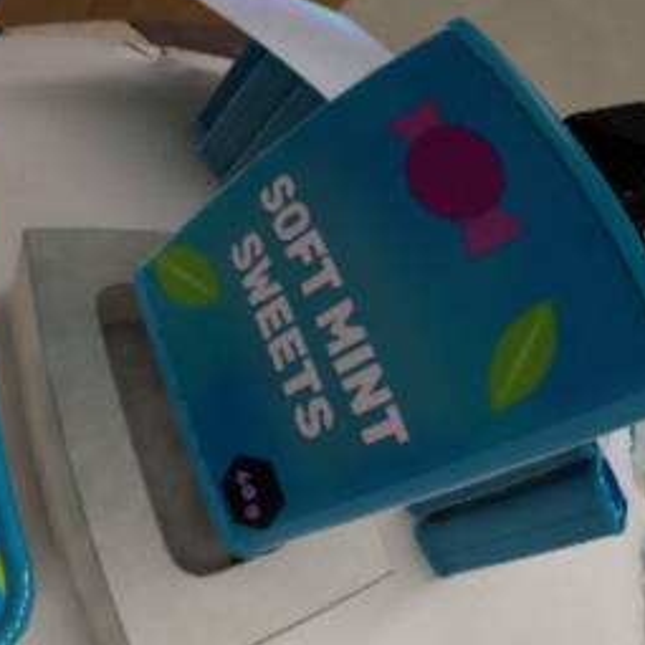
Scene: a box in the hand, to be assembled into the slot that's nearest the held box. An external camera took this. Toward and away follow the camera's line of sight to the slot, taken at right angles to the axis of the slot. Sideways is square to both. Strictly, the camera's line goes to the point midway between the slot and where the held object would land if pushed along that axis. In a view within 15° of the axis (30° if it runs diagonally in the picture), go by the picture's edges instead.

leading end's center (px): [220, 396]
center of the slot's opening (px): [191, 408]
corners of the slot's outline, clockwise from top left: [89, 283], [205, 283], [301, 541], [179, 586]
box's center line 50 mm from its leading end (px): [377, 300]
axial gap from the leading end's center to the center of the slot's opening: 9.2 mm
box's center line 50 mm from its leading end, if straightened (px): [341, 282]
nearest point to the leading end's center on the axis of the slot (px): [205, 393]
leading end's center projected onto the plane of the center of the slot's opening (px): [206, 411]

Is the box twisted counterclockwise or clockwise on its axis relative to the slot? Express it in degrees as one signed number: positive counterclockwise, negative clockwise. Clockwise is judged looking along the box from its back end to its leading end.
+3

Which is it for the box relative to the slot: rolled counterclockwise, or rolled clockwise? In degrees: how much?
counterclockwise, 3°

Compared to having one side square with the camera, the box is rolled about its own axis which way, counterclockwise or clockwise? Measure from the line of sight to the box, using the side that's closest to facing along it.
clockwise

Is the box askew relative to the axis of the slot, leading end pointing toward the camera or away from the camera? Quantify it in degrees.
toward, 10°

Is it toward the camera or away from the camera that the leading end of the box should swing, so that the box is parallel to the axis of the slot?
away

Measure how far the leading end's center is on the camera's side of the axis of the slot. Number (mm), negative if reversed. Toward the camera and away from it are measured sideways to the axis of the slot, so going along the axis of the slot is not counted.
-3.0

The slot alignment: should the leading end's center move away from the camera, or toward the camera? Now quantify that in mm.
toward, 3.0 mm

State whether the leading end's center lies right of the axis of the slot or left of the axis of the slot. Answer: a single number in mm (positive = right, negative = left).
+3.5

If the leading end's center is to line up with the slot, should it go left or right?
left

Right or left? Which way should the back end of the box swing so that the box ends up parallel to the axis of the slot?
left
